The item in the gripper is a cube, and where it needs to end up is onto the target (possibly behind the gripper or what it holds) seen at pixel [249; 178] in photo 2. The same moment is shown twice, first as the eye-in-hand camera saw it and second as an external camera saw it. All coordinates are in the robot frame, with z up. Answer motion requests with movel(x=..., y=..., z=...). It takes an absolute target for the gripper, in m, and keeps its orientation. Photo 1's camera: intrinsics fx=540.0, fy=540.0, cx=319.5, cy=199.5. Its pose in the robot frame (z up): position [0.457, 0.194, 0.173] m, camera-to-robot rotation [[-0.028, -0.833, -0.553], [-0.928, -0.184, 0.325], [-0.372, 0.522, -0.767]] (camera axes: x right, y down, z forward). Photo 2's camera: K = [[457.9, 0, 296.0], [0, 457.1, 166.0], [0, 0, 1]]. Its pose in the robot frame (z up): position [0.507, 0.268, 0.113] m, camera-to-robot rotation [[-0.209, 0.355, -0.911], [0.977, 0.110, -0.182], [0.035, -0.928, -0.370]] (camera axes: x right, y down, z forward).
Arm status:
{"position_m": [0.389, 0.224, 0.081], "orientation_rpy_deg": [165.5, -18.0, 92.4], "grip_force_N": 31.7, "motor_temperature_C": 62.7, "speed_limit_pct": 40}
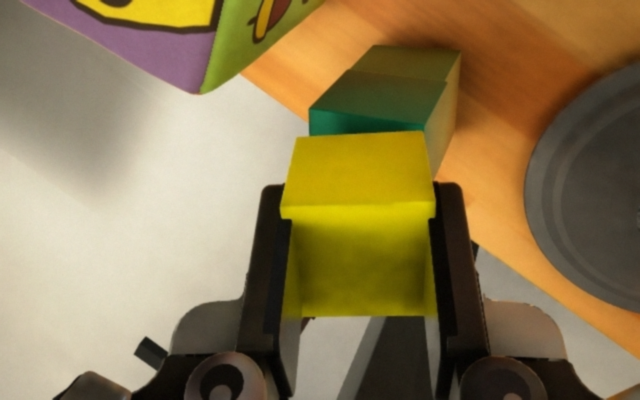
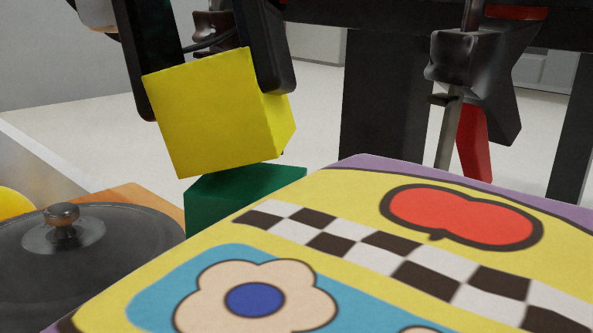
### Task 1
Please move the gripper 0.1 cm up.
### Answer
movel(x=0.389, y=0.224, z=0.082)
